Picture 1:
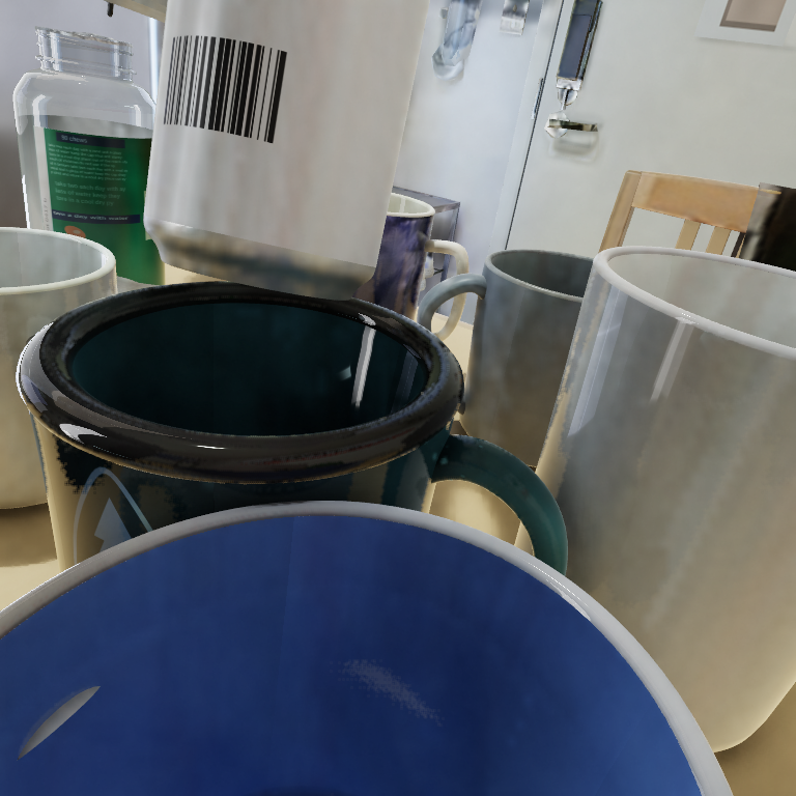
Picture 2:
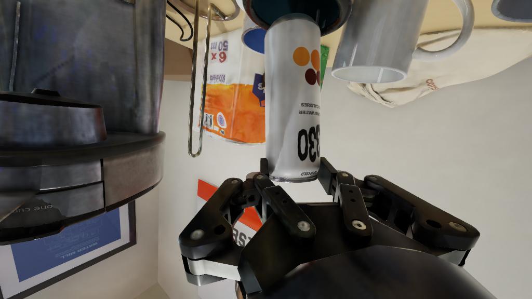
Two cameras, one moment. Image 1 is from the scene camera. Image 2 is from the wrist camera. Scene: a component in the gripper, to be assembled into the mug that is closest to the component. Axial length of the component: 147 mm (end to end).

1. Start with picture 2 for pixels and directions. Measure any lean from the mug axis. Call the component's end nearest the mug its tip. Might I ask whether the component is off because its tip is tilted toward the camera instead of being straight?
No
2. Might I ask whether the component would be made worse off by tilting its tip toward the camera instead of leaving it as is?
No
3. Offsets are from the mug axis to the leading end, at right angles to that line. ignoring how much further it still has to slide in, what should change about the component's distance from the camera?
make it farther
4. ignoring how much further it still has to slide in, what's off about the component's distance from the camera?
it's too close
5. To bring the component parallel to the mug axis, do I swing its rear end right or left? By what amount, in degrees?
left, 11°
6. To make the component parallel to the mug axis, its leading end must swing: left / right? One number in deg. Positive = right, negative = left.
11
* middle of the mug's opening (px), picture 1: (259, 342)
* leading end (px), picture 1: (259, 280)
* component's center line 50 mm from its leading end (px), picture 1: (296, 59)
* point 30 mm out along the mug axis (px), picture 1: (265, 220)
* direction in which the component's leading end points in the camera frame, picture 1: [-0.21, 0.95, 0.21]
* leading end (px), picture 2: (291, 30)
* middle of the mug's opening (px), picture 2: (293, 15)
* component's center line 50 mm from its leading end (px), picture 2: (292, 81)
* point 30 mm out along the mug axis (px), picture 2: (288, 48)
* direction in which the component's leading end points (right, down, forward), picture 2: [-0.02, -1.00, -0.02]
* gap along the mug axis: 14.7 mm
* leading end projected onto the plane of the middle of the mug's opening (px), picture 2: (294, 13)
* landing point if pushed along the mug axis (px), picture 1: (256, 336)
